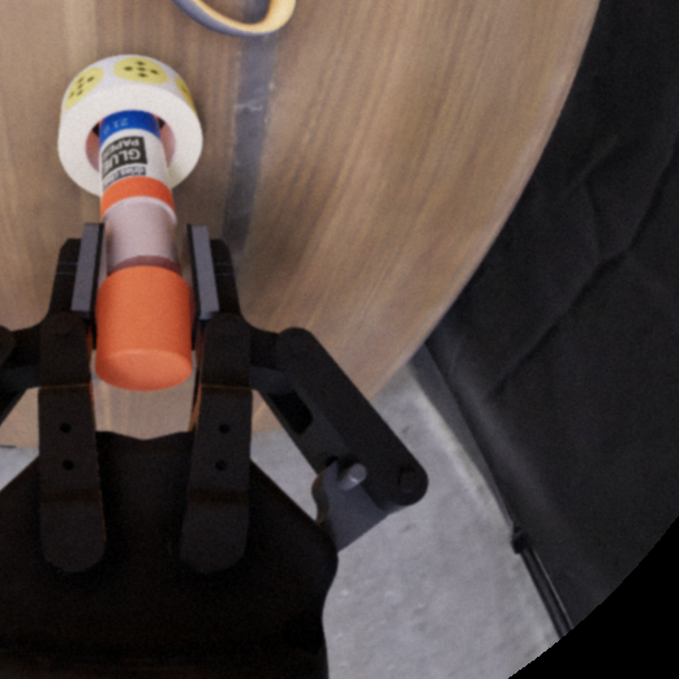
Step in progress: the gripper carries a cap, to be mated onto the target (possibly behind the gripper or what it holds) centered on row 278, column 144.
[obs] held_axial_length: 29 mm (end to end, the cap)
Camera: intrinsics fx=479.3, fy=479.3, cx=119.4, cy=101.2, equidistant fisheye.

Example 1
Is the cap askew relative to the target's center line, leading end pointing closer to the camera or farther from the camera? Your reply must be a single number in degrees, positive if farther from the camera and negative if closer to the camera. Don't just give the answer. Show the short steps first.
Leading end at (144, 292)
20 mm back along its center line: (143, 347)
If it were straight, that would be at (149, 347)
The difference has a component of 0.0 px farther from the camera
At about 1.64 px/mm, that's 0.0 / 1.64 = 0.0 mm
Its back end leans asin(0.0 / 20) = 0° that way
Answer: 0

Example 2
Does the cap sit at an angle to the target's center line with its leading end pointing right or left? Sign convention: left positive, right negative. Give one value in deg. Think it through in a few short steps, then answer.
Leading end at (144, 292)
20 mm back along its center line: (143, 347)
If it were straight, that would be at (149, 347)
The difference has a component of 6.0 px left
At about 3.55 px/mm, that's 6.0 / 3.55 = 1.7 mm
Its back end leans asin(1.7 / 20) = 5° that way, so its leading end points right
Answer: -5

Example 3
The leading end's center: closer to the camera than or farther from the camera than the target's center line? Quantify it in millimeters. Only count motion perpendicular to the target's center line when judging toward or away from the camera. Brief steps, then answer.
Leading end at (144, 292), target at (144, 278)
Gap along the axis ≈ 6.8 mm
Pushed straight on, it lands at (142, 275)
Its miss has a component of 3.1 px closer to the camera
Scale that way ≈ 1.86 px/mm
Offset = 3.1 / 1.86 = 1.7 mm
Answer: 1.7 mm closer
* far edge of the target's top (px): (146, 299)
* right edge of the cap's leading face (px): (188, 290)
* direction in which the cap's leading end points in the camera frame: [0.04, -0.53, 0.85]
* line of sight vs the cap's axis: 55°
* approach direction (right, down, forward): [-0.04, -0.52, 0.85]
